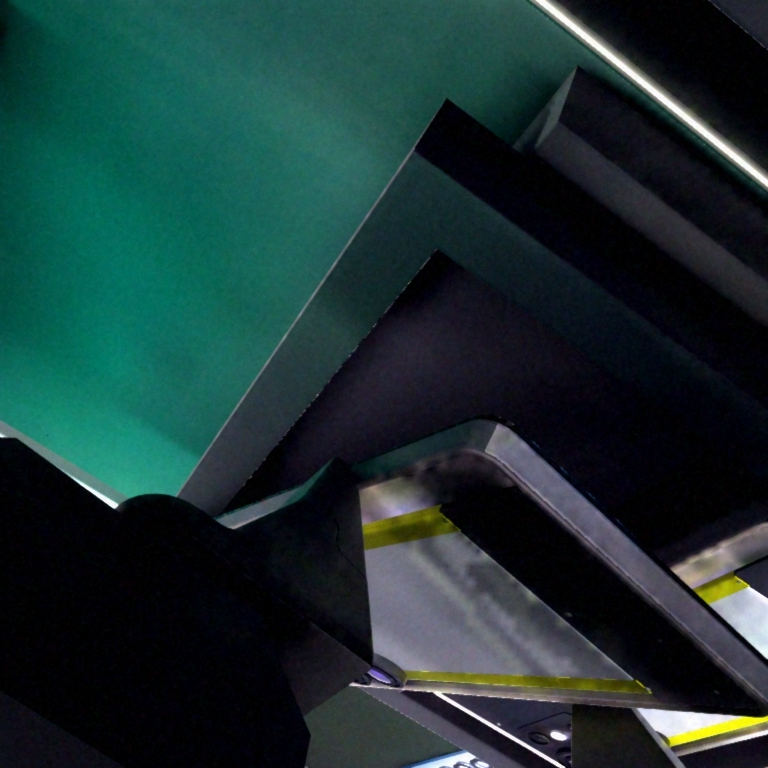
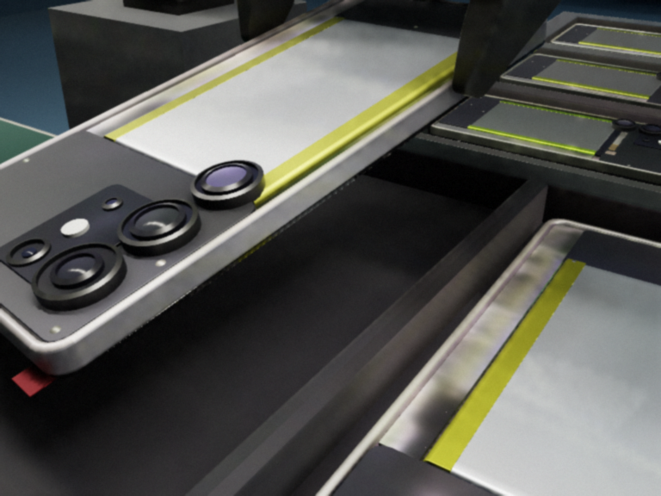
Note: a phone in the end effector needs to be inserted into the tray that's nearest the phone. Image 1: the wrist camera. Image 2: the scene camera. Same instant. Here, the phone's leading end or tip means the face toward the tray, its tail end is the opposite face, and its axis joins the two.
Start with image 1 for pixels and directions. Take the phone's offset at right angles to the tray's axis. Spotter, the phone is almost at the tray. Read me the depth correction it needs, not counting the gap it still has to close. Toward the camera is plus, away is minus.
-14.6 mm

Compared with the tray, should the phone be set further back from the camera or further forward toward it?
Further back

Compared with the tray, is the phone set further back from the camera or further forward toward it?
Further forward

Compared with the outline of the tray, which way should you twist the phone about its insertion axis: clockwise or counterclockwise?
Twist it counterclockwise.

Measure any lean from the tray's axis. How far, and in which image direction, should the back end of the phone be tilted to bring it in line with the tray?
7° to the right

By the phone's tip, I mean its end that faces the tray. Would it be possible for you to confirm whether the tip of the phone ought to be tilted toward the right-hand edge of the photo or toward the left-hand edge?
It ought to be tilted toward the left-hand edge.

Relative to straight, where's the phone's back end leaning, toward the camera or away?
It's leaning away from the camera.

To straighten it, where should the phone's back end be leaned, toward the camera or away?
It should be leaned toward the camera.

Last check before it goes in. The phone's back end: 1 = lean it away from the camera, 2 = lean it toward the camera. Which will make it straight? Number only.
2
